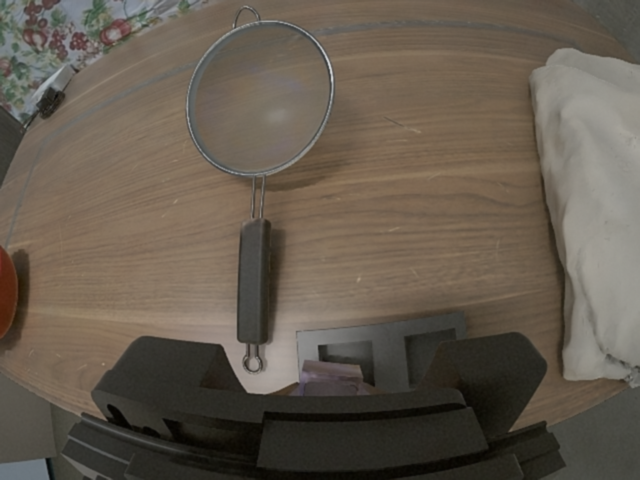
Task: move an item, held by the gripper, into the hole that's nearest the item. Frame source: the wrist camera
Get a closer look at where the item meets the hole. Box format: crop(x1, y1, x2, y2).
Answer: crop(260, 290, 400, 430)
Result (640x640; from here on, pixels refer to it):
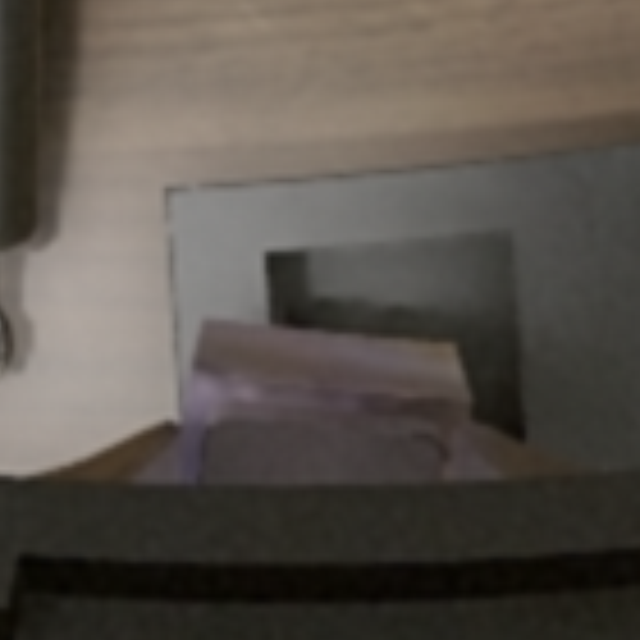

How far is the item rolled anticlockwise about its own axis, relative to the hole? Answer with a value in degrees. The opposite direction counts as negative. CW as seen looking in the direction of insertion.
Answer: -13

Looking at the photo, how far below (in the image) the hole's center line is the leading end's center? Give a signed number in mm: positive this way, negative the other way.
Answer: 9.8

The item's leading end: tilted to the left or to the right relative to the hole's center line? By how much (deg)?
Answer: left, 7°

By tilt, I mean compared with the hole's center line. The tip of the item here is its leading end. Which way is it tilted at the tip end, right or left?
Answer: left

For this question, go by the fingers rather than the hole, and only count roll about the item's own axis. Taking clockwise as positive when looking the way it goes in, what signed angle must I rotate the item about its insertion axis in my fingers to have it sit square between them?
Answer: -7°

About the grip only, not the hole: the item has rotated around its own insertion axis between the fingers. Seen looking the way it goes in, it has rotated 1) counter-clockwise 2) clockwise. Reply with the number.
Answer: 2

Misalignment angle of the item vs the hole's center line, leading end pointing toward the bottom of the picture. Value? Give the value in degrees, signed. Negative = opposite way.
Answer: -16

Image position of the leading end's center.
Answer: (312, 443)

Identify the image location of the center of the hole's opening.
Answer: (396, 362)

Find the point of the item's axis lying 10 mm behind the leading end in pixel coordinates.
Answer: (312, 477)

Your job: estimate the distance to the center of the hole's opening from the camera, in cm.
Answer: 18.4 cm

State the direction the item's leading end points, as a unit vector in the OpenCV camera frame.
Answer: [0.02, 0.08, 1.00]

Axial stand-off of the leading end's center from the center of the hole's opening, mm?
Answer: Hard to tell when looking along the axis: about 6 to 26 mm. A side view would settle it.

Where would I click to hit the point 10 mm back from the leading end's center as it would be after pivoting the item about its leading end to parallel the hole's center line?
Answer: (302, 455)

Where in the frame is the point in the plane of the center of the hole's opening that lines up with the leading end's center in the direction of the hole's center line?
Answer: (322, 432)
